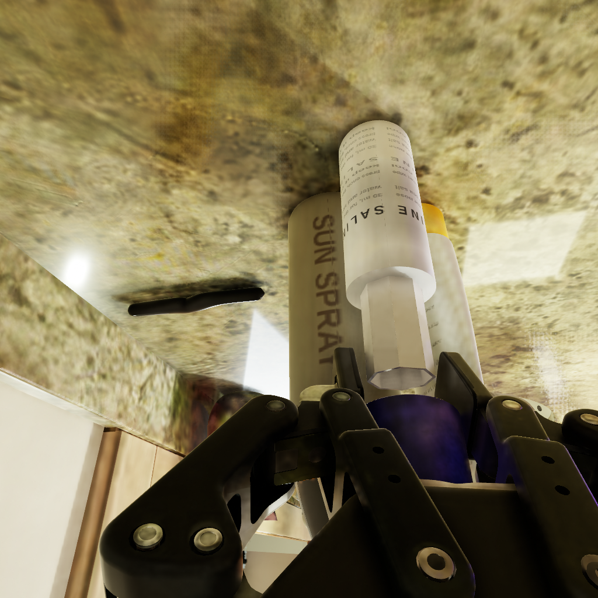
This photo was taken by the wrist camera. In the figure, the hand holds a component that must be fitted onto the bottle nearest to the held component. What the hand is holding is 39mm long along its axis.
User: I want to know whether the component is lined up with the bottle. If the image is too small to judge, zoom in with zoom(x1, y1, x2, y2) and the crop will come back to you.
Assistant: zoom(330, 340, 490, 500)
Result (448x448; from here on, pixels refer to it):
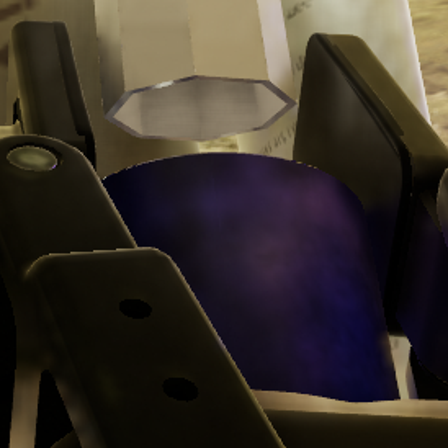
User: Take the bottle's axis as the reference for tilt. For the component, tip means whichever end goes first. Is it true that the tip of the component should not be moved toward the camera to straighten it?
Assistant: No
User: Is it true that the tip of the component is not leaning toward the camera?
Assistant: Yes
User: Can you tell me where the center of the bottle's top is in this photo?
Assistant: x=198, y=110
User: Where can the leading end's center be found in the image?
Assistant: x=210, y=226
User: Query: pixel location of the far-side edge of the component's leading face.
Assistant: x=218, y=290
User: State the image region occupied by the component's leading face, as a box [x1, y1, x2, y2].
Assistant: [62, 149, 363, 290]
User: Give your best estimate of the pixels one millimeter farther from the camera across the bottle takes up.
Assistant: 2.8
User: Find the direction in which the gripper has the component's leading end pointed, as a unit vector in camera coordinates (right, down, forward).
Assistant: [0.06, -0.73, 0.68]
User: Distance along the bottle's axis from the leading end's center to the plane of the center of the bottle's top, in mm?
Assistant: 14.4 mm
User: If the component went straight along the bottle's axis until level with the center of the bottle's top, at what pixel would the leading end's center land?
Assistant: x=197, y=111
